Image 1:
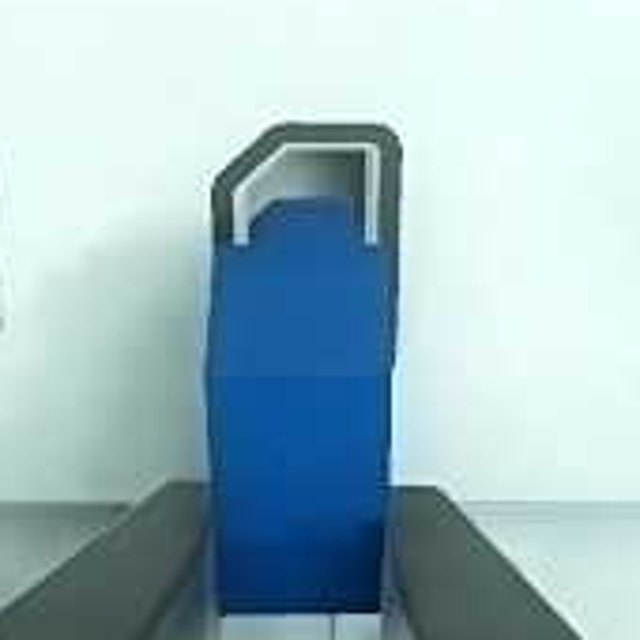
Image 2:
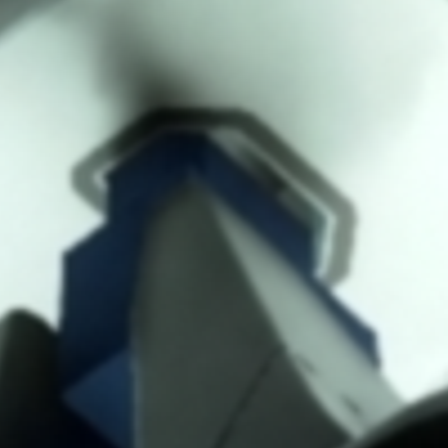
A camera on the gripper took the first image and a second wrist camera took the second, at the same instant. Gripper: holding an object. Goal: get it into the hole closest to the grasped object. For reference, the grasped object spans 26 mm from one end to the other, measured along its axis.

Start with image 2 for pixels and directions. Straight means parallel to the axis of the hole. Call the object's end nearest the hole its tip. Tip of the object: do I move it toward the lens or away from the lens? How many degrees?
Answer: Toward the lens, 4°
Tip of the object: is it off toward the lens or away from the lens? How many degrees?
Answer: Away from the lens, 4°
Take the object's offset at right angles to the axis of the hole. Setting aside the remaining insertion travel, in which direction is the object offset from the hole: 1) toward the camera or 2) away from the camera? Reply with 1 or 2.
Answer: 1
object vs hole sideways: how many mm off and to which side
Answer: 0.8 mm, left
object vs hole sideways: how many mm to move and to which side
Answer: 0.8 mm, right
